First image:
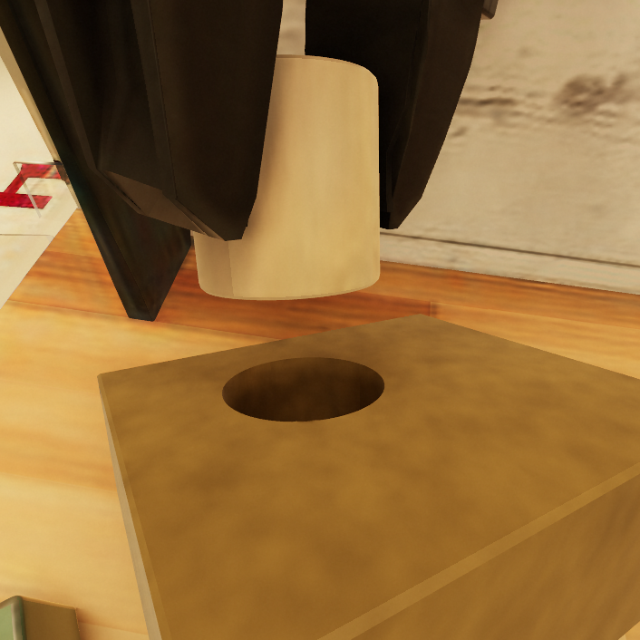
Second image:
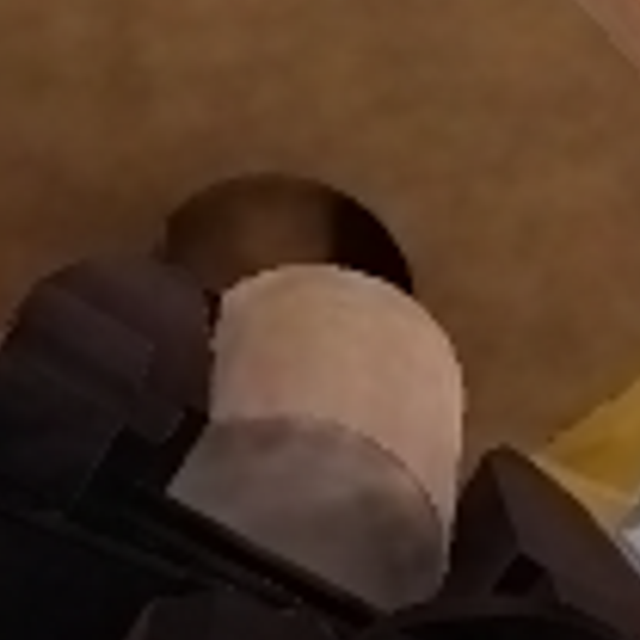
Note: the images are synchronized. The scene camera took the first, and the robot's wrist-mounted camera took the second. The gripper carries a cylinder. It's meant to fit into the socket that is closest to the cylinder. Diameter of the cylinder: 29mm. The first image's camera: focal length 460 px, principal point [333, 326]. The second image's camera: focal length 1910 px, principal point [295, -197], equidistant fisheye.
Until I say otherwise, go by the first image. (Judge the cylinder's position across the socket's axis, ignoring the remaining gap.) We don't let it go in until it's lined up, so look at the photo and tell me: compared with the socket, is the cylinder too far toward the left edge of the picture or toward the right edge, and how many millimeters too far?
Toward the left edge, 1.4 mm
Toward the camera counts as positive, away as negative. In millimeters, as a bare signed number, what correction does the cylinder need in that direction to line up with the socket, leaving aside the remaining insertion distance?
-7.0
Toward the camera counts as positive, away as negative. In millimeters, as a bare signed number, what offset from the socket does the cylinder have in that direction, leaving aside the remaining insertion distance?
7.0
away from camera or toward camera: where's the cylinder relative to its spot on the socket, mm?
toward camera, 7.0 mm
